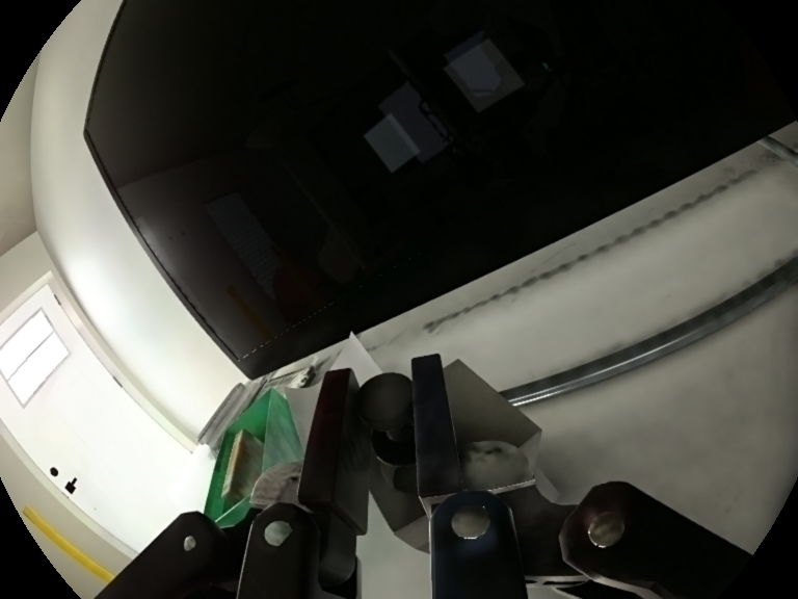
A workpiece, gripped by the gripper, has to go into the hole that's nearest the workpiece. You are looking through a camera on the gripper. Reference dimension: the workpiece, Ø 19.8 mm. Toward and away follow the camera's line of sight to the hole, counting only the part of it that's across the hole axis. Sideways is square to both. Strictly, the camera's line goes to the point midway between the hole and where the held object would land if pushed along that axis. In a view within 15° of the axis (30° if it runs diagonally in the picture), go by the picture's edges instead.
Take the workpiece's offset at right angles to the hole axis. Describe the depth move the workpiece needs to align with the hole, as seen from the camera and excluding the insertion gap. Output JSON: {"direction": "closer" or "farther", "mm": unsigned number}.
{"direction": "closer", "mm": 6.6}

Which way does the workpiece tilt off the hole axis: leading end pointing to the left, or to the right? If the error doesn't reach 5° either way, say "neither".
neither

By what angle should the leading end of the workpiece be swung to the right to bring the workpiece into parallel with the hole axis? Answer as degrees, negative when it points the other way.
1

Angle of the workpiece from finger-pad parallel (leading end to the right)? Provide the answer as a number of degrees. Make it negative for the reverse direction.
3

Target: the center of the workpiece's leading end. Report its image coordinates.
(405, 438)

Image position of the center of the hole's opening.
(415, 459)

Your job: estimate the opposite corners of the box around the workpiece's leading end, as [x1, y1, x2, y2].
[373, 412, 438, 468]

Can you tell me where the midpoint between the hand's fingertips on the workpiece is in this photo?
(390, 389)

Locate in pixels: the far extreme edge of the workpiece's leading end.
(393, 416)

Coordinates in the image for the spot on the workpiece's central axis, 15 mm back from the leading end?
(391, 410)

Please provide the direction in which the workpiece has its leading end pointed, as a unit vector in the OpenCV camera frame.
[0.25, 0.82, 0.52]

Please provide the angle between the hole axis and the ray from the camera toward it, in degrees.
29

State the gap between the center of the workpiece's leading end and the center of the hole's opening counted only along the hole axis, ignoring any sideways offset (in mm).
2.7

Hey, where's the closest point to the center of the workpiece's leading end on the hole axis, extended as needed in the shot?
(413, 455)

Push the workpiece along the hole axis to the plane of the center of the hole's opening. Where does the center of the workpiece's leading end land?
(407, 443)
